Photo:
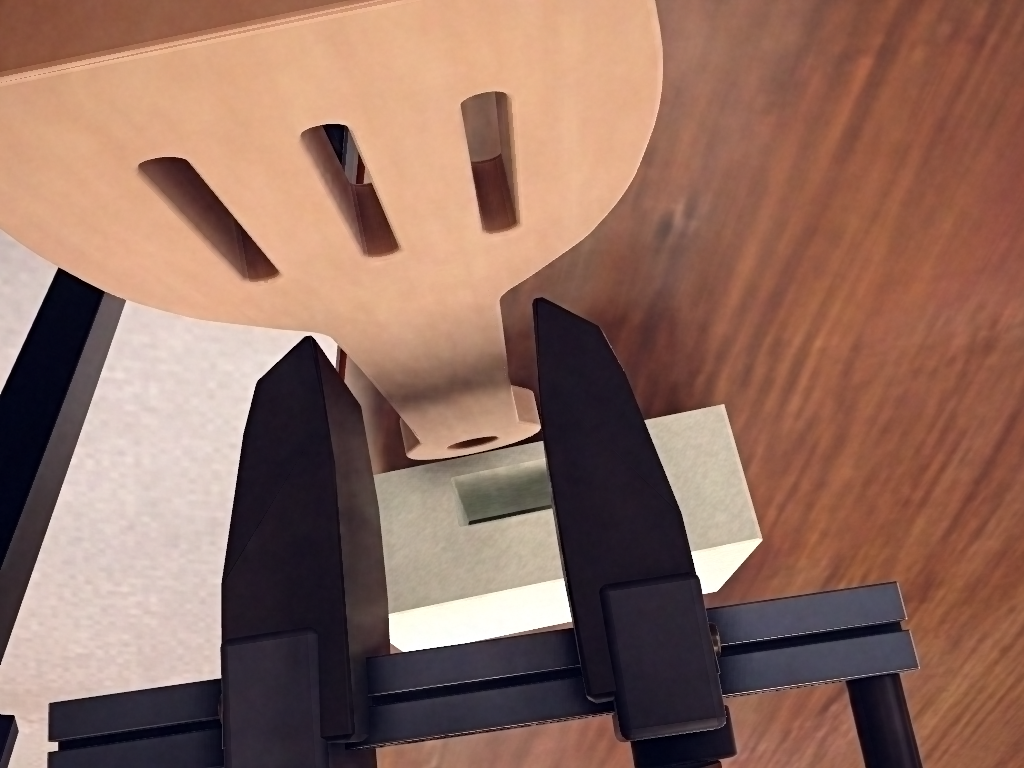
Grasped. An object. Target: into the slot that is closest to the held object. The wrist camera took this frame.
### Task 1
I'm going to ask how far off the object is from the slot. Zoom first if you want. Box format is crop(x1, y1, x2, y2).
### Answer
crop(230, 100, 670, 540)
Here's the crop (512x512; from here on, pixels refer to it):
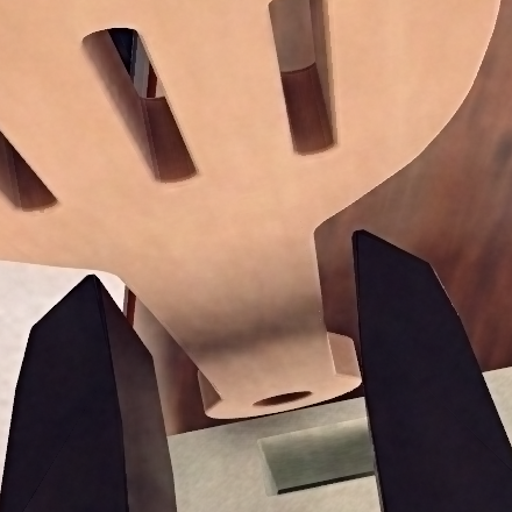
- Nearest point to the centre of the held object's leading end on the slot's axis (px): (341, 442)
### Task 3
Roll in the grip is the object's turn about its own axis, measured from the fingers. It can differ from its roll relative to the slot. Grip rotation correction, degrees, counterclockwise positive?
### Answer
-4.1°
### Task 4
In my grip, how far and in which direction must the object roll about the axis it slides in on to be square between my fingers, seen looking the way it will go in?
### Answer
4.1° clockwise
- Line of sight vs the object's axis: 9.6 deg
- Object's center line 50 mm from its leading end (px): (257, 330)
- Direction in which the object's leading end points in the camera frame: [0.03, 0.20, 0.98]
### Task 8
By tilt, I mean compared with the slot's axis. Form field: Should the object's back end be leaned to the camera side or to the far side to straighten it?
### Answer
The back end should be leaned 8.5° to the far side.
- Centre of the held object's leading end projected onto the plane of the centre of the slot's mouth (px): (287, 399)
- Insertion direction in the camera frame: [0.05, 0.34, 0.94]
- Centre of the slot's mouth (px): (343, 451)
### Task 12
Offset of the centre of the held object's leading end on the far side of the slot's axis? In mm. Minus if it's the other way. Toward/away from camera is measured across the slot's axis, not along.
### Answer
11
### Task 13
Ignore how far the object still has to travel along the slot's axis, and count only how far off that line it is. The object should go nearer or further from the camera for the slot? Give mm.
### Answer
Nearer, 11 mm.
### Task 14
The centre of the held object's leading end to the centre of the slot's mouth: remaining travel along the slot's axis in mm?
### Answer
Hard to tell from nearly end-on: probably 0 to 11 mm. A side view would settle it.
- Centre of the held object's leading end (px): (285, 390)
